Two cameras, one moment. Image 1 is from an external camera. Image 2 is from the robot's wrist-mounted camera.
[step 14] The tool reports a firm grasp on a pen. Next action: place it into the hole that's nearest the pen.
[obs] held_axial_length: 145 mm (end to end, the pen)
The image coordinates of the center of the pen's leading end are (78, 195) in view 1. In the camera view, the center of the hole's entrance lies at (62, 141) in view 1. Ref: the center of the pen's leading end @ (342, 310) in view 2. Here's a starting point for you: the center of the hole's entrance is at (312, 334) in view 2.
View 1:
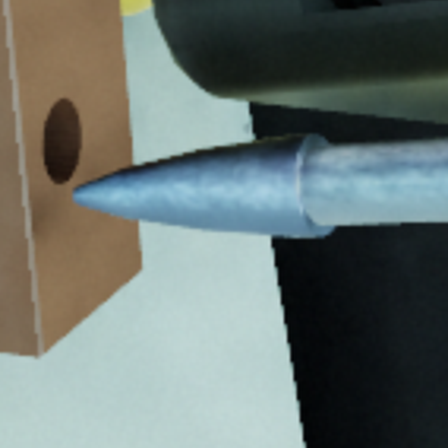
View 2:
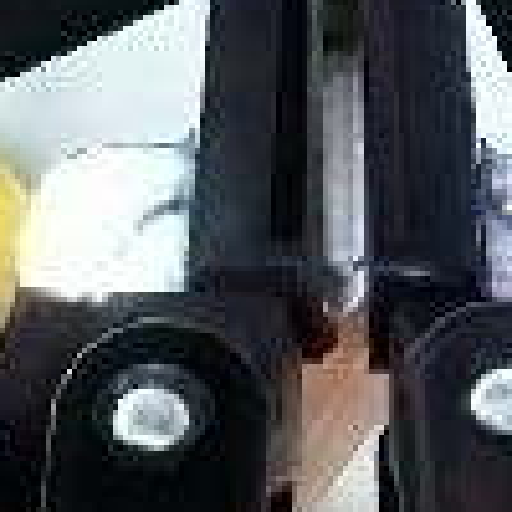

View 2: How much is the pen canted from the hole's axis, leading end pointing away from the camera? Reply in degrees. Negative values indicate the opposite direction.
+11.3

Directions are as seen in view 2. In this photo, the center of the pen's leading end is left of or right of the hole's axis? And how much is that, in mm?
right, 5.0 mm

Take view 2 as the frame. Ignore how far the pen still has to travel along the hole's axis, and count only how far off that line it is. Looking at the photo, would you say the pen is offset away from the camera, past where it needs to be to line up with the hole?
Yes
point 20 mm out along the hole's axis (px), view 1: (233, 154)
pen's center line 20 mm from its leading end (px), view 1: (237, 188)
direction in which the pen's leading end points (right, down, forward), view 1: [-0.82, 0.06, 0.57]
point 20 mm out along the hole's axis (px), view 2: (307, 269)
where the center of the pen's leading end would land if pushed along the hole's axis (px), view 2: (342, 319)
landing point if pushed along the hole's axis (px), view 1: (55, 193)

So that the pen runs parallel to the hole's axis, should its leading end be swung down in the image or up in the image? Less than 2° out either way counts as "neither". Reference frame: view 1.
up

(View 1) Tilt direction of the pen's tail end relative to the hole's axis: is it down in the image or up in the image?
up
